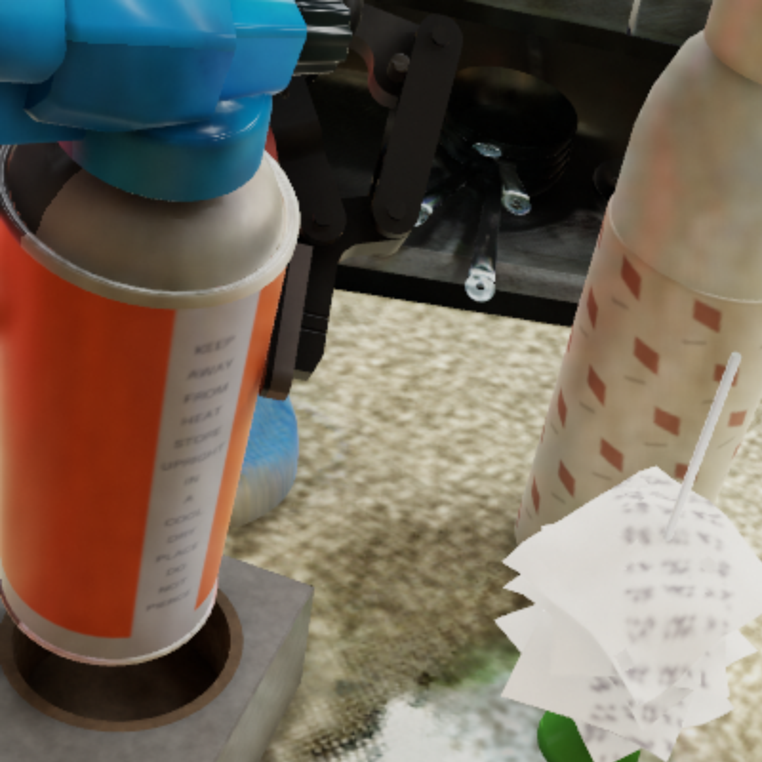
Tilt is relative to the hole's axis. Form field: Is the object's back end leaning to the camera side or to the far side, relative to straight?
The back end leans 9° to the camera side.
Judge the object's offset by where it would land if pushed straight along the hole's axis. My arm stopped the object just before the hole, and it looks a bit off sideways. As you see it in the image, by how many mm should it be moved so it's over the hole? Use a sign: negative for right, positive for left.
-3.7 mm
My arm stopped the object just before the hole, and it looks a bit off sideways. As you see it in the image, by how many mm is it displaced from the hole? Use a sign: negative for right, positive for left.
+3.7 mm
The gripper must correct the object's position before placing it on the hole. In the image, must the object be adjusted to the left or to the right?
To the right
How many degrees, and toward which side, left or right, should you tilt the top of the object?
4 degrees, left
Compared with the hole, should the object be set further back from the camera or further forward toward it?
Further forward
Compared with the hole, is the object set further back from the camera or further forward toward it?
Further back
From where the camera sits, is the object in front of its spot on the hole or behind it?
behind
